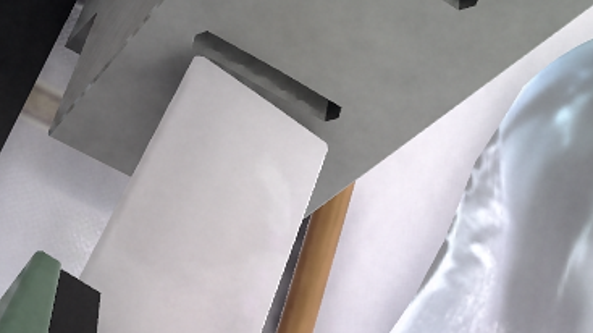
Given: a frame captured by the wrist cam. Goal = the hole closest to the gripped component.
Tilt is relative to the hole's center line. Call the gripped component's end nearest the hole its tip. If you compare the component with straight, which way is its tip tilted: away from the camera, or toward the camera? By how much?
Toward the camera, 2 degrees
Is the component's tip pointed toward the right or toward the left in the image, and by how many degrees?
Toward the right, 9°
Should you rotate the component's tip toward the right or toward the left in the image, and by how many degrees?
Toward the left, 9°
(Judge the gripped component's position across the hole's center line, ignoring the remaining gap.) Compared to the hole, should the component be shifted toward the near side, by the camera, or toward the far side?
Toward the near side, 3 mm.
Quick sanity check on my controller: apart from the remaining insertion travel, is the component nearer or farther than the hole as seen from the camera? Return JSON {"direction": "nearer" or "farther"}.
{"direction": "farther"}
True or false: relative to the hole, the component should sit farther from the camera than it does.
False
